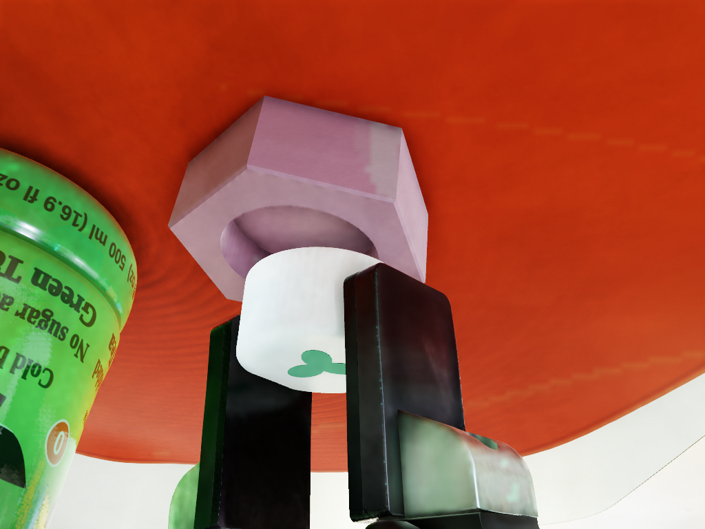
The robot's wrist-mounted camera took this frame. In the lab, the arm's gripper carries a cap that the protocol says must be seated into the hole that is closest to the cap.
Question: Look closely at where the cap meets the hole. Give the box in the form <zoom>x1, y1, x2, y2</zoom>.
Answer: <zoom>50, 80, 470, 500</zoom>
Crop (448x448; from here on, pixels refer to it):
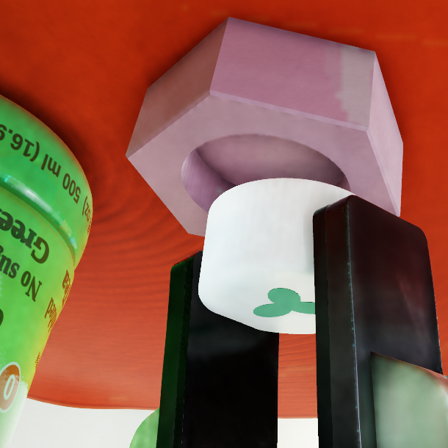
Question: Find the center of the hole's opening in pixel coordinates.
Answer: x=266, y=188
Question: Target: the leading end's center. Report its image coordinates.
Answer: x=294, y=220
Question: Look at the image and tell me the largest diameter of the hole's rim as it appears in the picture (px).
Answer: 171 px
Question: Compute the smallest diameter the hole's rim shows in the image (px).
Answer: 97 px
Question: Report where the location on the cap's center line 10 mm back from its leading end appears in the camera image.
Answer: x=290, y=271
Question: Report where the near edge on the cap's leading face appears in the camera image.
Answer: x=304, y=176
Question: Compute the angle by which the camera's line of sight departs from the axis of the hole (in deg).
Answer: 56°
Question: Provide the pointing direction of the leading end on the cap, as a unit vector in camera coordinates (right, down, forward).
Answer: [0.05, -0.86, 0.50]
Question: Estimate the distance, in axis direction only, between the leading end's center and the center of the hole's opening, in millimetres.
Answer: 8 mm
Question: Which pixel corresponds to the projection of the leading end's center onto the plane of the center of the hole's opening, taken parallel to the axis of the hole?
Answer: x=299, y=184
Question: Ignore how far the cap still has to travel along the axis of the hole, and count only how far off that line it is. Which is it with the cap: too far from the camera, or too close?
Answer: Too close to the camera, 3 mm.
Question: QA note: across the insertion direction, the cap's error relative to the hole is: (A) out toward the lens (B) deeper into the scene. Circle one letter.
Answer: A
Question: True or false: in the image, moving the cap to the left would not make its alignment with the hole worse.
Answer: True
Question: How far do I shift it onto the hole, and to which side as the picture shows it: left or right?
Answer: 6 mm to the left
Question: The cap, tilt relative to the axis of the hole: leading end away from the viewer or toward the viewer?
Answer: Toward
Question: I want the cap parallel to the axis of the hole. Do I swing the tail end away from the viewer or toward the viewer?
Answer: Toward
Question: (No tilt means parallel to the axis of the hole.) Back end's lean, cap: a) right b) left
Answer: a
